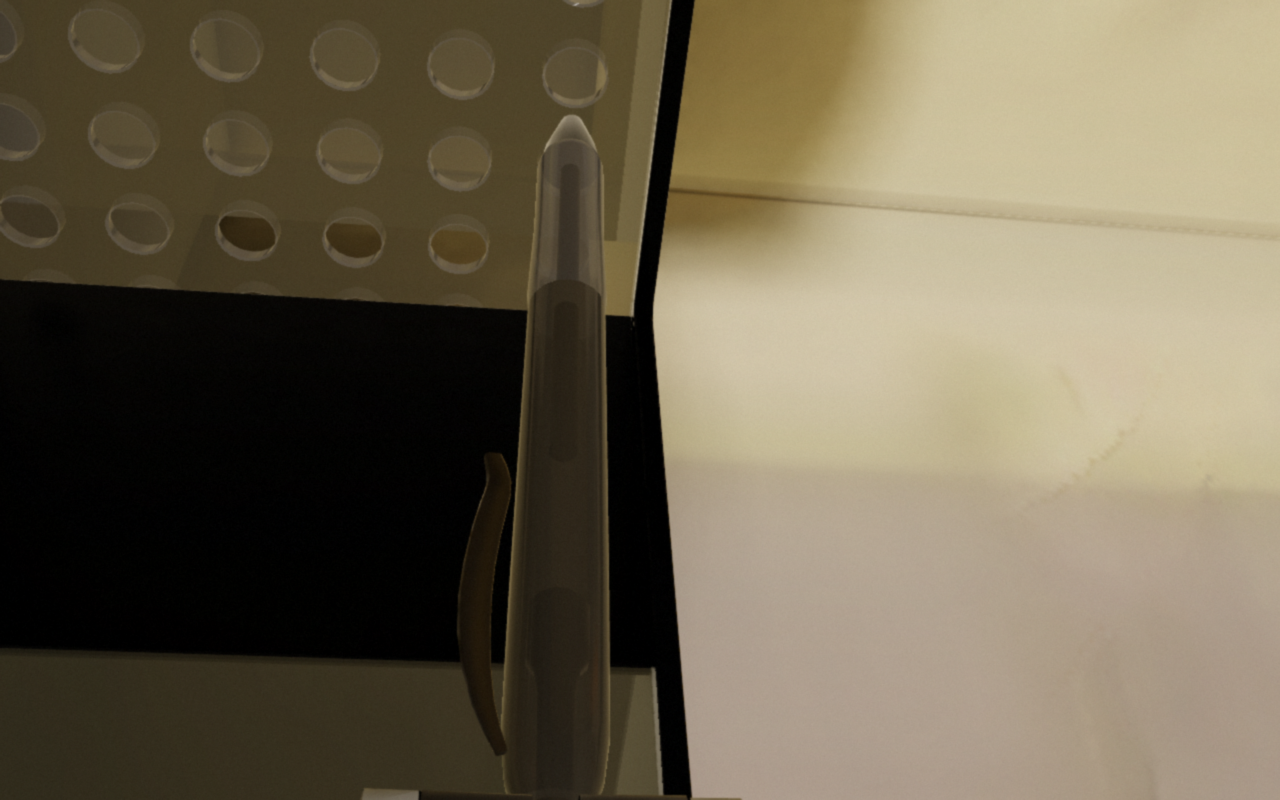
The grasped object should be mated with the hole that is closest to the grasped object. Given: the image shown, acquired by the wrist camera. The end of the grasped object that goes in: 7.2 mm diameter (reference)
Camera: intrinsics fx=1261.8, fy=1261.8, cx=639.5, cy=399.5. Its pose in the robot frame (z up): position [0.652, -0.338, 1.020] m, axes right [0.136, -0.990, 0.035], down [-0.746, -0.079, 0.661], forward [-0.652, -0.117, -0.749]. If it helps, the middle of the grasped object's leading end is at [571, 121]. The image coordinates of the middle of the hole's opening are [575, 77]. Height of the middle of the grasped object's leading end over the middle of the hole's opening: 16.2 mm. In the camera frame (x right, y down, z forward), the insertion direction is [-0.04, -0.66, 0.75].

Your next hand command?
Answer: It's lined up and straight, so guide it straight in.
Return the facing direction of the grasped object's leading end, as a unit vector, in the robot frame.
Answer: [-0.03, -0.01, -1.00]
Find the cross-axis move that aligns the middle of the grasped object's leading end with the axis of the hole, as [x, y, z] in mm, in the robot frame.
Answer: [-0.1, -0.6, 0.0]
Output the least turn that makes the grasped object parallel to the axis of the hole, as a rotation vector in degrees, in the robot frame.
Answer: [1, -2, 0]
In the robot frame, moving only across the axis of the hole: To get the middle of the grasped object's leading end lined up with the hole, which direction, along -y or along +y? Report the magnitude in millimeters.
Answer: -y, 0.6 mm
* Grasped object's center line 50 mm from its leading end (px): [567, 290]
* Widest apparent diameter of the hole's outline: 61 px
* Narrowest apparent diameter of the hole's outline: 55 px
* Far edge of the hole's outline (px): [575, 105]
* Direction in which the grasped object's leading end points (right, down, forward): [-0.03, -0.64, 0.77]
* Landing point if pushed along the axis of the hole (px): [572, 77]
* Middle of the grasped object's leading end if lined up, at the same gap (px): [575, 122]
